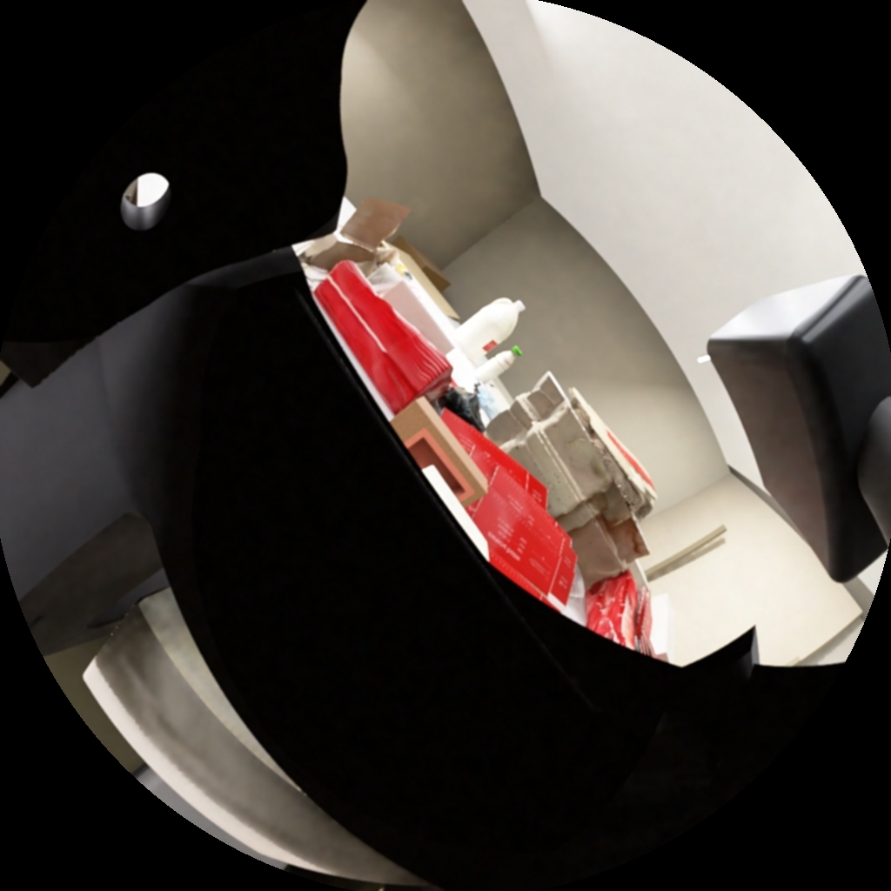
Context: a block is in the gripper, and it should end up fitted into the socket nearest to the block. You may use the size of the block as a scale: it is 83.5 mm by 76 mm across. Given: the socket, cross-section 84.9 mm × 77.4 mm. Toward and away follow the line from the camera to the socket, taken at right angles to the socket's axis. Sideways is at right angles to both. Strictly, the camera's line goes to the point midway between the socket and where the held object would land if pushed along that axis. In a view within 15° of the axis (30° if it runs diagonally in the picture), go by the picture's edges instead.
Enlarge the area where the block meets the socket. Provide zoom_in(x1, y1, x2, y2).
zoom_in(270, 340, 560, 630)
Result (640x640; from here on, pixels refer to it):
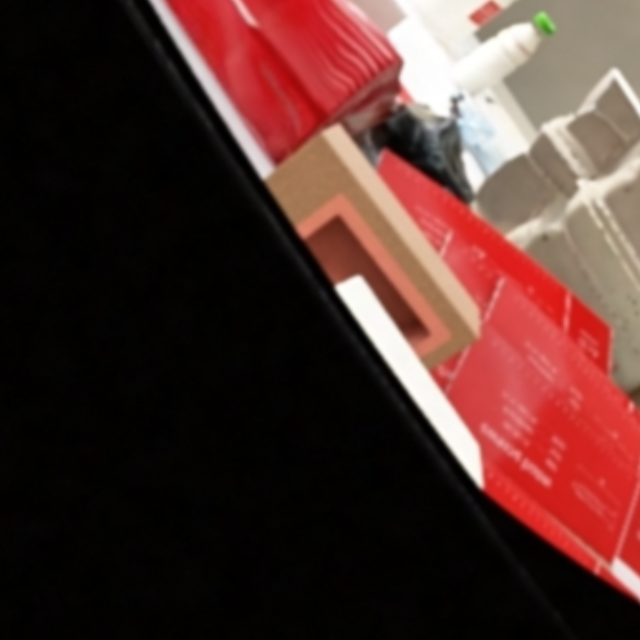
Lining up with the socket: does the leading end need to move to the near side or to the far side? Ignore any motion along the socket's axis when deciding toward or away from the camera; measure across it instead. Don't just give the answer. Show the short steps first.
Leading end at (325, 424), socket at (321, 320)
Gap along the axis ≈ 106.8 mm
Pushed straight in, it lands at (367, 320)
Its miss has a component of 19.8 px to the near side
Scale that way ≈ 1.8 px/mm
Offset = 19.8 / 1.8 = 11.0 mm
Answer: Far side
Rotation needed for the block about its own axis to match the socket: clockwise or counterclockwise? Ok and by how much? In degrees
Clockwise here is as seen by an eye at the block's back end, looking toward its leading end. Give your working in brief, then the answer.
Across its leading end, its midline runs from (266, 339) to (384, 506)
Matched to the socket, that would run from (264, 340) to (386, 504)
So it's rolled about 1° clockwise
Answer: Counterclockwise, 1°
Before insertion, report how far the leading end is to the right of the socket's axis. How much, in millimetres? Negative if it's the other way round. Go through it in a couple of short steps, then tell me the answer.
Leading end at (325, 424), socket at (321, 320)
Gap along the axis ≈ 106.8 mm
Pushed straight in, it lands at (367, 320)
Its miss has a component of 41.6 px right
Scale that way ≈ 1.97 px/mm
Offset = 41.6 / 1.97 = 21.1 mm
Answer: 21.1
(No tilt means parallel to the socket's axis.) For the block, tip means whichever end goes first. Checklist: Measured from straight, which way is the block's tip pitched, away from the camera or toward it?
The tip is pitched 13° away from the camera.
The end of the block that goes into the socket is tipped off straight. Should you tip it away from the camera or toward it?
toward
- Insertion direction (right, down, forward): [0.11, -0.24, 0.96]
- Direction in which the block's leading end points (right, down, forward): [0.09, 0.00, 1.00]
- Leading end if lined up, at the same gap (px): (263, 421)
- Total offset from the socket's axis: 23.9 mm
